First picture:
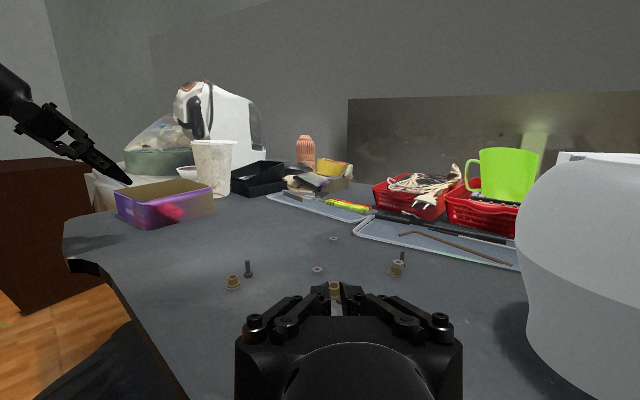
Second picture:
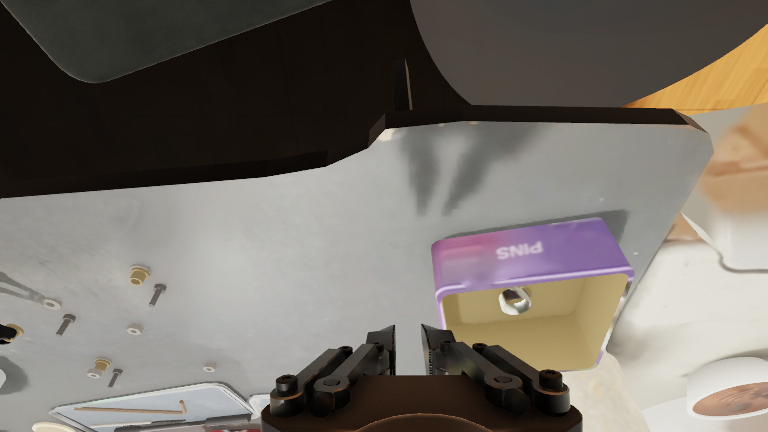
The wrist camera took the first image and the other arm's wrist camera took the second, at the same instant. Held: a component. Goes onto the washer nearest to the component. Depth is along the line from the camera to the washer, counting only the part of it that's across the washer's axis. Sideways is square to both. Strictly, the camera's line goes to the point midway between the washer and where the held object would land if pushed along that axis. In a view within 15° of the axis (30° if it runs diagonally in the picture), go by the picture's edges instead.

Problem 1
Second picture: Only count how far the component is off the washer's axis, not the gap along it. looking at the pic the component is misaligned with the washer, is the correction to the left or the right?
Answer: to the right
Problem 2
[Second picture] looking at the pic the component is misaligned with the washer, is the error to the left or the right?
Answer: to the left
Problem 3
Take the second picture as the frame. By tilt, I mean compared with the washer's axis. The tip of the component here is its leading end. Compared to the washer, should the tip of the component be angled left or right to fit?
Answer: Left.
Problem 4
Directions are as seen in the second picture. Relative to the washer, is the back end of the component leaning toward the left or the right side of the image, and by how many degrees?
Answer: Toward the left side, 8 degrees
